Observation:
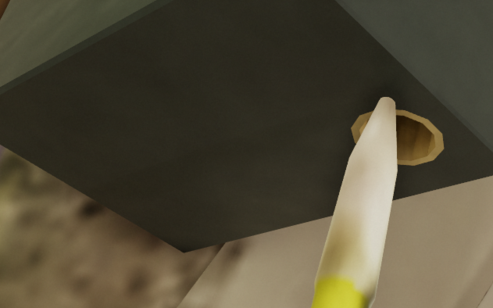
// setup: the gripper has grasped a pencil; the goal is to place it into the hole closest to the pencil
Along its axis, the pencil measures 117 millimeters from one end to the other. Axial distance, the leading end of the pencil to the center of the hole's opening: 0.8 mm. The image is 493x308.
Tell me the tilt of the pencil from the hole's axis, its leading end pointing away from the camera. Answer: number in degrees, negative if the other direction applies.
-0.3

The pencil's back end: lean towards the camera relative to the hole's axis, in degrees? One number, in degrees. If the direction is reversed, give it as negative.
-0.3

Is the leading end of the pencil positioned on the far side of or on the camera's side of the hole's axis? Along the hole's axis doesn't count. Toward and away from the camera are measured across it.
camera's side

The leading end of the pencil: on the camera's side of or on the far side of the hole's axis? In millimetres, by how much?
camera's side, 8 mm

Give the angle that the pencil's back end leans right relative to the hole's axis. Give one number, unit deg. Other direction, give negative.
+0.3

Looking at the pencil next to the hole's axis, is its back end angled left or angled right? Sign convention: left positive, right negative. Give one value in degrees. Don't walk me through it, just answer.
-0.3

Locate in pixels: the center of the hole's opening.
(397, 138)

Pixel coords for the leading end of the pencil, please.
(387, 102)

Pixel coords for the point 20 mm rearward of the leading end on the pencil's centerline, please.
(351, 259)

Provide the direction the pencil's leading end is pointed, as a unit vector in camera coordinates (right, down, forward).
[0.18, -0.88, 0.44]

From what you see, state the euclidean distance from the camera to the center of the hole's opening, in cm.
10.8 cm

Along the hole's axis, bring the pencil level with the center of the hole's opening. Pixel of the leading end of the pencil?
(388, 96)

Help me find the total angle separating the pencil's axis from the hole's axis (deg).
0.4 degrees
